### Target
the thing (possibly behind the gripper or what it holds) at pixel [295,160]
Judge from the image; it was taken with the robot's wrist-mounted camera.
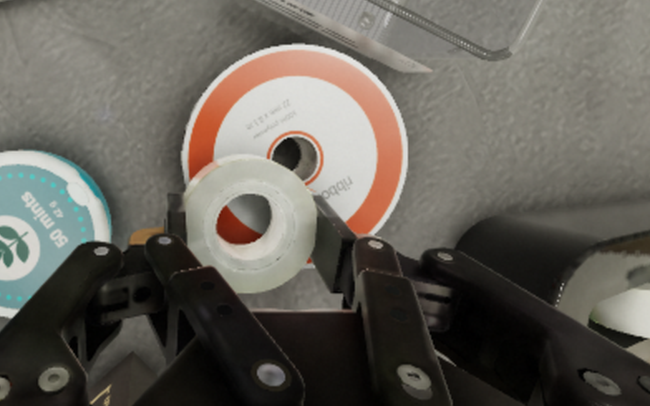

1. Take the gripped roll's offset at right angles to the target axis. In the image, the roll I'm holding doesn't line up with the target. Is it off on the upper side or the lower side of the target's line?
lower
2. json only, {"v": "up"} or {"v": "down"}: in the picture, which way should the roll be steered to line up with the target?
{"v": "up"}
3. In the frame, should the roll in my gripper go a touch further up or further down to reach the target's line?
up
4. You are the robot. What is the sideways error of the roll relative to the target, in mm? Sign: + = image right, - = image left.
-22.7 mm
